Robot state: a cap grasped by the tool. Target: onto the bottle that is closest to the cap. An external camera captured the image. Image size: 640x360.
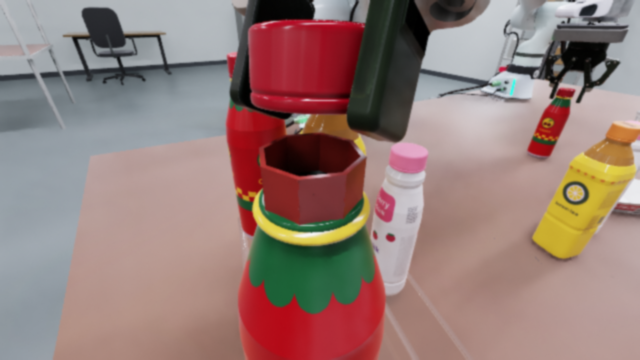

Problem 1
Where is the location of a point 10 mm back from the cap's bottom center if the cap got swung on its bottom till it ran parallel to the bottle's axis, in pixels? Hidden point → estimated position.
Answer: (317, 67)
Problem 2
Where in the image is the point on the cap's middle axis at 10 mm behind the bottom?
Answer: (318, 66)
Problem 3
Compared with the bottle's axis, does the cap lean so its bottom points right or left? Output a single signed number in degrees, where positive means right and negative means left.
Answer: -1
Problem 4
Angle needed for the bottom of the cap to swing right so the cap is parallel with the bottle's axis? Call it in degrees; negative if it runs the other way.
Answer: +1
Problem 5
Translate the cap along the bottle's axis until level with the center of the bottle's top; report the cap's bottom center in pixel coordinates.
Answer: (317, 142)
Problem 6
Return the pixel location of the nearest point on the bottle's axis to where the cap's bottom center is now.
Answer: (311, 112)
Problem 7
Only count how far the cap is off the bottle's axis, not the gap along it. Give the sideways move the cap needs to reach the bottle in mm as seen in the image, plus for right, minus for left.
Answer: -1.7 mm
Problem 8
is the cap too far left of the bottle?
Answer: no
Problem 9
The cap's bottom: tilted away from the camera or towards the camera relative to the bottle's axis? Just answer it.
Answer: Towards
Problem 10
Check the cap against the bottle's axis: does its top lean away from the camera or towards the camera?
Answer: Away
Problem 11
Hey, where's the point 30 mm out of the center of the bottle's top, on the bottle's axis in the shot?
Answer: (310, 30)
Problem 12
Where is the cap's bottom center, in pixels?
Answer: (317, 105)
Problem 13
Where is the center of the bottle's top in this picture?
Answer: (311, 152)
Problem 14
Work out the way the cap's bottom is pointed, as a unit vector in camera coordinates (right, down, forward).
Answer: [-0.03, 0.93, 0.37]
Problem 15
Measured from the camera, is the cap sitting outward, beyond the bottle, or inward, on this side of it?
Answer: Outward
